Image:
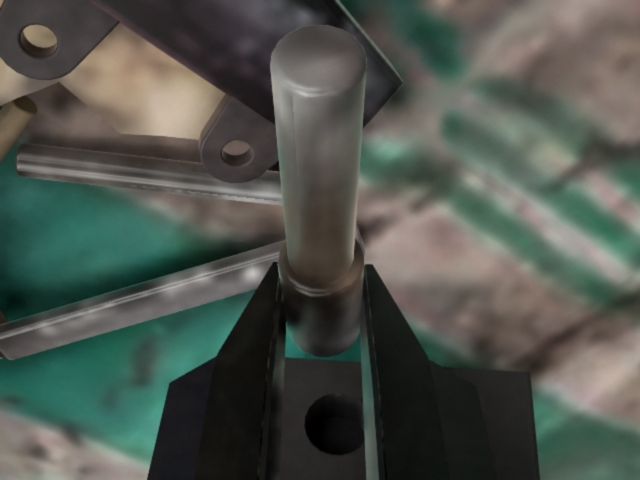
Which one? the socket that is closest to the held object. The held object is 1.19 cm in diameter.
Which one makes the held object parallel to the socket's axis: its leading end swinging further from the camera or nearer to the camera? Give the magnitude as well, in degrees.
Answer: Nearer, 6°
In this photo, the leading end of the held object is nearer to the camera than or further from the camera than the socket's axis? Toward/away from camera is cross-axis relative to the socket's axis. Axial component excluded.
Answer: Further
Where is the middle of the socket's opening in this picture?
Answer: [337, 423]
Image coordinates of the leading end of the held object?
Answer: [324, 325]
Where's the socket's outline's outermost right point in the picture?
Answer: [370, 422]
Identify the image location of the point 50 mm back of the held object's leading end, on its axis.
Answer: [313, 132]
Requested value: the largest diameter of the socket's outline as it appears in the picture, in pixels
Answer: 66 px
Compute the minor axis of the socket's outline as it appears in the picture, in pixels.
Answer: 61 px
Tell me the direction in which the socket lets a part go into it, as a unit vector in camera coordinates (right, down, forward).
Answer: [0.02, 0.59, 0.80]
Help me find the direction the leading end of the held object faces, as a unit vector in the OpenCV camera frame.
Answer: [0.03, 0.50, 0.86]
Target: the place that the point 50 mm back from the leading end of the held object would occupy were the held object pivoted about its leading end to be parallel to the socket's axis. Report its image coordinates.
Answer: [316, 95]
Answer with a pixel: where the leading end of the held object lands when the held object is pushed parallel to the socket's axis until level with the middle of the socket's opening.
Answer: [327, 412]
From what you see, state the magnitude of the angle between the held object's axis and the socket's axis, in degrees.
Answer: 6°
